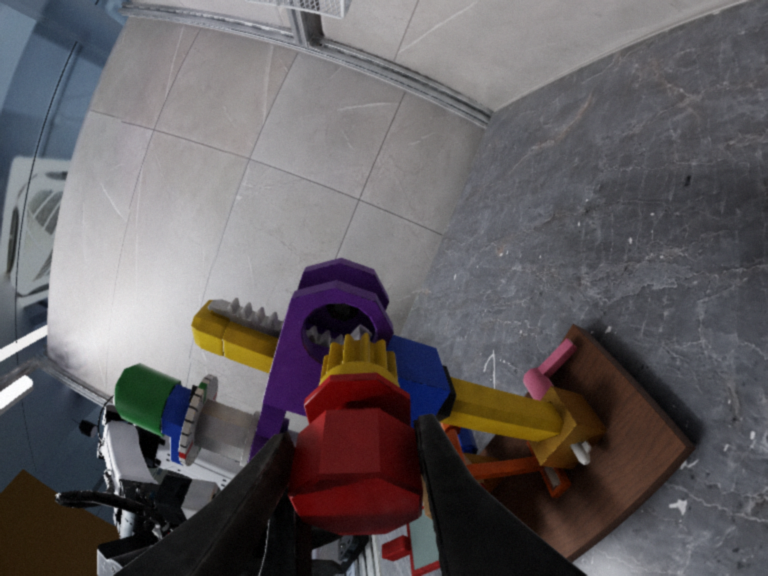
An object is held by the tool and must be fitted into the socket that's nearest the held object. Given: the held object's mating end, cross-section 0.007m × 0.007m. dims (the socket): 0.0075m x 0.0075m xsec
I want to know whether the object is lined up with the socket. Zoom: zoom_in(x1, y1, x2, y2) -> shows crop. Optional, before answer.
zoom_in(300, 280, 400, 380)
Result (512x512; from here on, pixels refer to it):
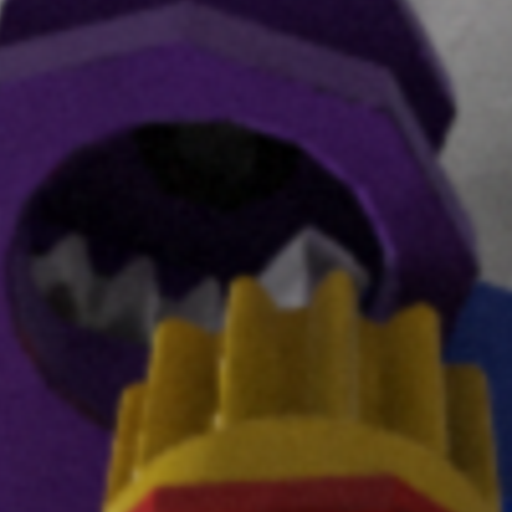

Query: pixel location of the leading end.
(312, 256)

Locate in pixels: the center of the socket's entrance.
(220, 132)

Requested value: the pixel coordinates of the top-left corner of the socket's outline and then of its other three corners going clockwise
(194, 82), (275, 111), (245, 182), (165, 154)

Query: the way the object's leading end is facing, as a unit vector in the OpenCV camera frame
[-0.04, -0.43, 0.90]

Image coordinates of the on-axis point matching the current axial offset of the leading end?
(212, 204)

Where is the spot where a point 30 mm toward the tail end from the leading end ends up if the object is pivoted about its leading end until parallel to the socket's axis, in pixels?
(313, 470)

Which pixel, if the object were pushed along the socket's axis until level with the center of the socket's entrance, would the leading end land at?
(312, 181)

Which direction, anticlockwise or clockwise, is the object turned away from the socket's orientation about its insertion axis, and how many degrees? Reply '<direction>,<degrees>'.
clockwise,19

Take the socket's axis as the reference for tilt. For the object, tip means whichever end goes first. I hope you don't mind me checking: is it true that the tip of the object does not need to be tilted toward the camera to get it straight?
Yes

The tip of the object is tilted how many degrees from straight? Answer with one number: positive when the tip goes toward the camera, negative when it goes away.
+3°

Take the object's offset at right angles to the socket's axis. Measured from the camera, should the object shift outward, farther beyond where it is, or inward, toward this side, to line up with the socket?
Inward

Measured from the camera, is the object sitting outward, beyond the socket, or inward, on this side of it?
Outward

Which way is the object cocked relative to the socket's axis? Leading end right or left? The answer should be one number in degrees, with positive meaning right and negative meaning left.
1
